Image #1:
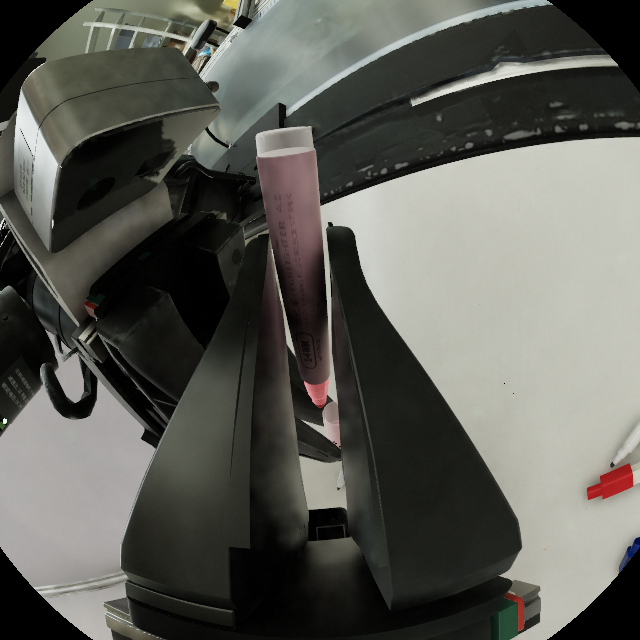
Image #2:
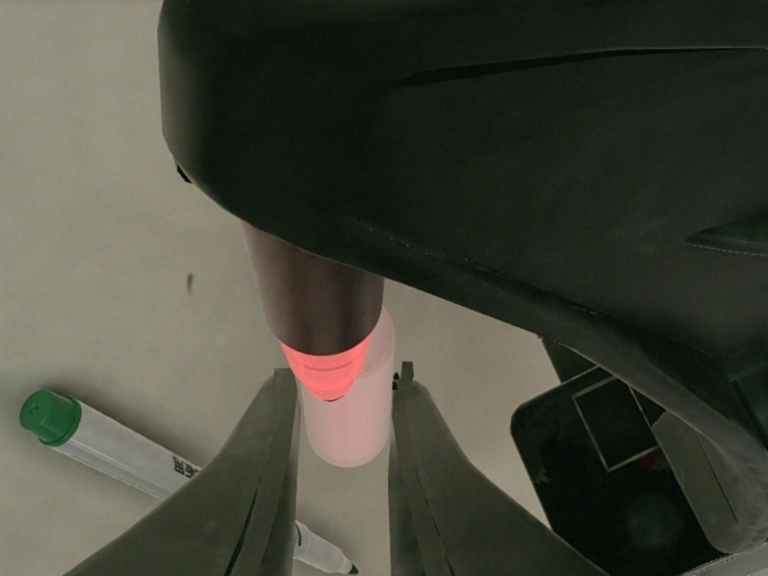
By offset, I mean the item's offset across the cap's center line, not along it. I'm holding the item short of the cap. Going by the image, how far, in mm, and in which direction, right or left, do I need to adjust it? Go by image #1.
7.0 mm, right
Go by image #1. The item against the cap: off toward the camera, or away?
away
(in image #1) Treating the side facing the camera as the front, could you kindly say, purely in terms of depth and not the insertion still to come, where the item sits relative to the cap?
Behind it
